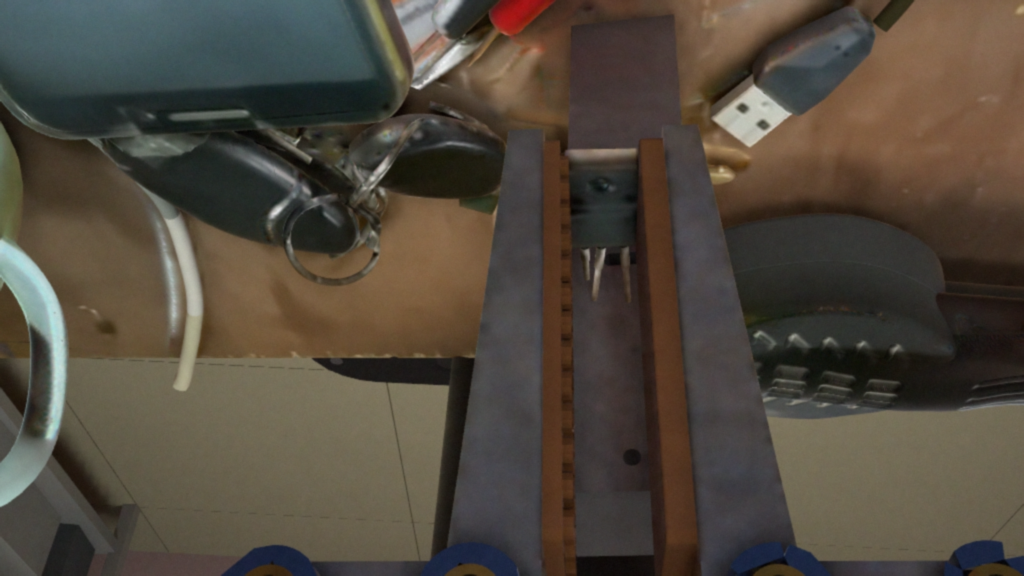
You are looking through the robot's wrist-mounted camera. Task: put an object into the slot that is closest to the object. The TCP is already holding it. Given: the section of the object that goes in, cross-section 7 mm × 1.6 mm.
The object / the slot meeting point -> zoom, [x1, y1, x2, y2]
[460, 150, 760, 450]
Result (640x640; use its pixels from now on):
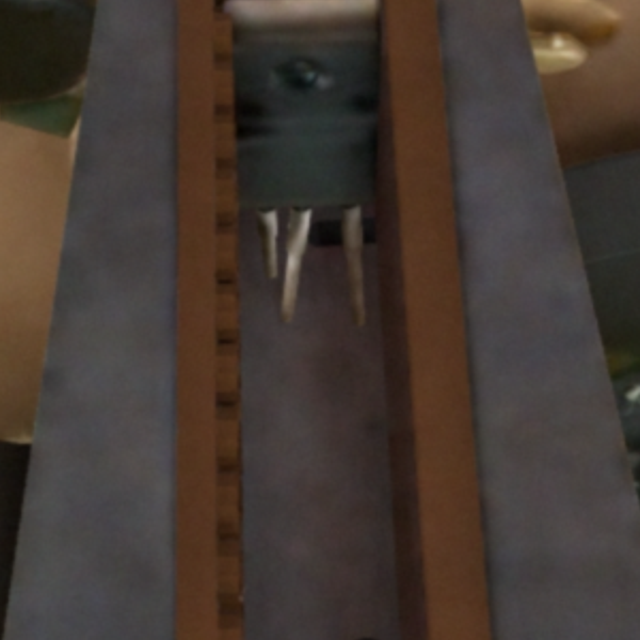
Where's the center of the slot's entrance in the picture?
(358, 231)
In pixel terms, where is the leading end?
(323, 321)
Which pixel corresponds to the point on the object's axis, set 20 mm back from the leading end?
(301, 144)
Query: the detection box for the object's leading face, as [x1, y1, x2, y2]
[282, 314, 364, 328]
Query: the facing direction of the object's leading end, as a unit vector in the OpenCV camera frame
[0.15, 0.58, 0.80]
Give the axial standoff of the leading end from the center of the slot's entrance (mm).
1.8
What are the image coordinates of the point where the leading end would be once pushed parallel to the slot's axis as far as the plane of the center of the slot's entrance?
(325, 336)
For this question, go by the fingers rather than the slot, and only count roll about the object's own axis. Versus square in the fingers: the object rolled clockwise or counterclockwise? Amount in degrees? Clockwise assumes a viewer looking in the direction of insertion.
3 degrees clockwise
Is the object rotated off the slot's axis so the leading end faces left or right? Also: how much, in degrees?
1 degree left
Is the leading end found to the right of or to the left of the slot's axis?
left
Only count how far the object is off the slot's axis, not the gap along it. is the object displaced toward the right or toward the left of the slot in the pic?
toward the left
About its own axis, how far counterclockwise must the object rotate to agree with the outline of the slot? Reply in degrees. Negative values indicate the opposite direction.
+1
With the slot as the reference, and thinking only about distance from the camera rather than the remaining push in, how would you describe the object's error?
Closer to the camera than the target
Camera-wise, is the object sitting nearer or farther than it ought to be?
nearer
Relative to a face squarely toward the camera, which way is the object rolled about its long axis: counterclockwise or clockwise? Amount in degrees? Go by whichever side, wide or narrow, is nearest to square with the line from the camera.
6 degrees clockwise
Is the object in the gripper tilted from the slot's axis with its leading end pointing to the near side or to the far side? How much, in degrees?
2 degrees to the far side
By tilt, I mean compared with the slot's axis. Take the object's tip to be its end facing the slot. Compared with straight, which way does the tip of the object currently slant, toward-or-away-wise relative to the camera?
Away from the camera
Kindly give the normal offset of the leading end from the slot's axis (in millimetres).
9.9
